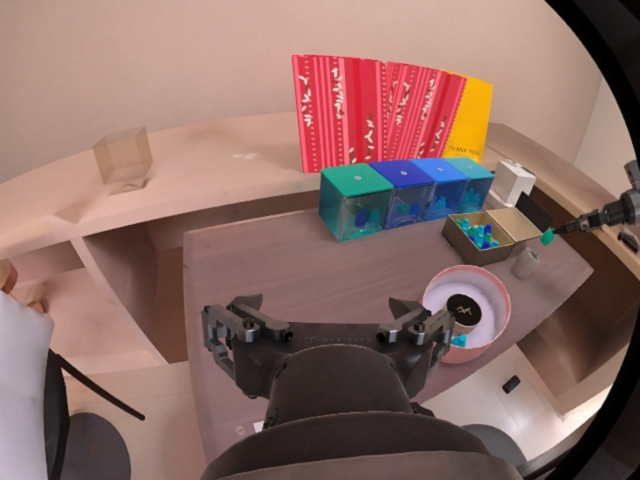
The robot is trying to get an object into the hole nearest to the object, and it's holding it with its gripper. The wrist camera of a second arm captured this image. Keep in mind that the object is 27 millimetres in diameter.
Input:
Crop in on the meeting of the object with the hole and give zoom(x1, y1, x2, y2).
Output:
zoom(470, 200, 570, 300)
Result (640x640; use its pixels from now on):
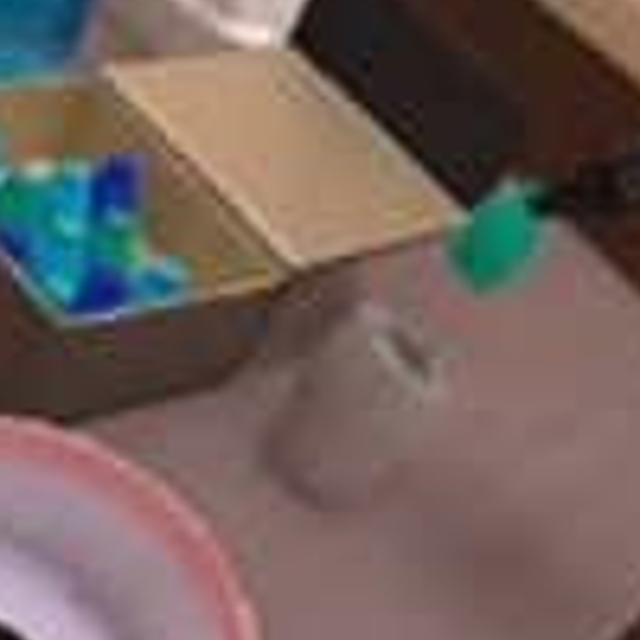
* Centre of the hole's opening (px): (406, 351)
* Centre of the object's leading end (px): (466, 271)
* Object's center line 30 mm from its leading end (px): (522, 214)
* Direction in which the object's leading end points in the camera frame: [-0.36, 0.65, 0.67]
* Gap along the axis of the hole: 36.8 mm
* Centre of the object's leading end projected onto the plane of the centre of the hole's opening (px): (399, 340)
